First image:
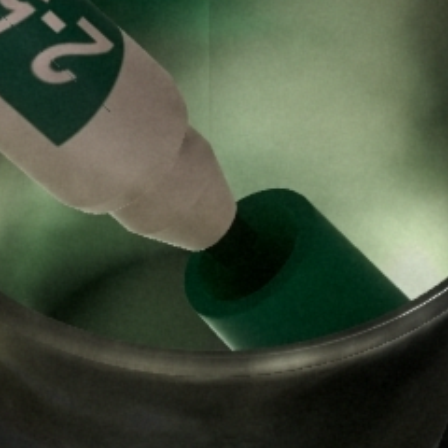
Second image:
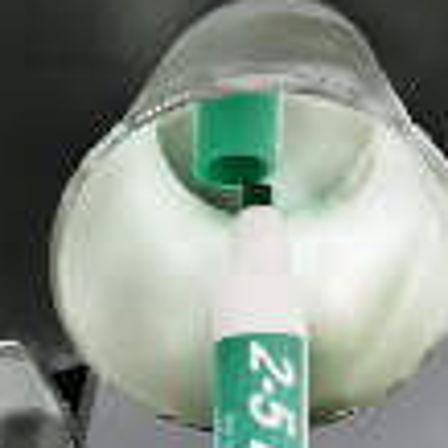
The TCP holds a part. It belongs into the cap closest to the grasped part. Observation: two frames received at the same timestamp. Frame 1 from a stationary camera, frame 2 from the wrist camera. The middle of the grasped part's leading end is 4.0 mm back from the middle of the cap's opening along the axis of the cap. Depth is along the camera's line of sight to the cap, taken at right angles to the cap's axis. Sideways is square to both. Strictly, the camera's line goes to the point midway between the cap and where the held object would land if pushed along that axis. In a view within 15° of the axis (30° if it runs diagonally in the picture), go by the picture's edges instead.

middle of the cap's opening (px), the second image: (235, 170)
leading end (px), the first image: (249, 252)
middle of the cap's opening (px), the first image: (247, 251)
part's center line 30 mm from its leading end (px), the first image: (62, 86)
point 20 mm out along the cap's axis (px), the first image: (138, 138)
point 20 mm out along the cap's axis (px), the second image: (233, 271)
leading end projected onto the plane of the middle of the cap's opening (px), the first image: (270, 274)
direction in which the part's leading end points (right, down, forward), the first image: [0.61, 0.51, 0.60]
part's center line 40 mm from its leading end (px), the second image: (255, 392)
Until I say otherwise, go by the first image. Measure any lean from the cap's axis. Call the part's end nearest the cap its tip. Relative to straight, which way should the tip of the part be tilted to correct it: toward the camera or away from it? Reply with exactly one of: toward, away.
away
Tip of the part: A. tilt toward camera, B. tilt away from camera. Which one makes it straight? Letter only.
B
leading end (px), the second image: (255, 179)
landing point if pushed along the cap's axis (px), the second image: (255, 158)
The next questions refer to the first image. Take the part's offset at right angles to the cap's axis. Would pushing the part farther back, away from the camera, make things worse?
No
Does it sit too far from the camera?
No.
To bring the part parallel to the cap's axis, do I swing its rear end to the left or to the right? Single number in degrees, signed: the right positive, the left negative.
+3
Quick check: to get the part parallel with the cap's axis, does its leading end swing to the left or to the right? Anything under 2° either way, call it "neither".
left
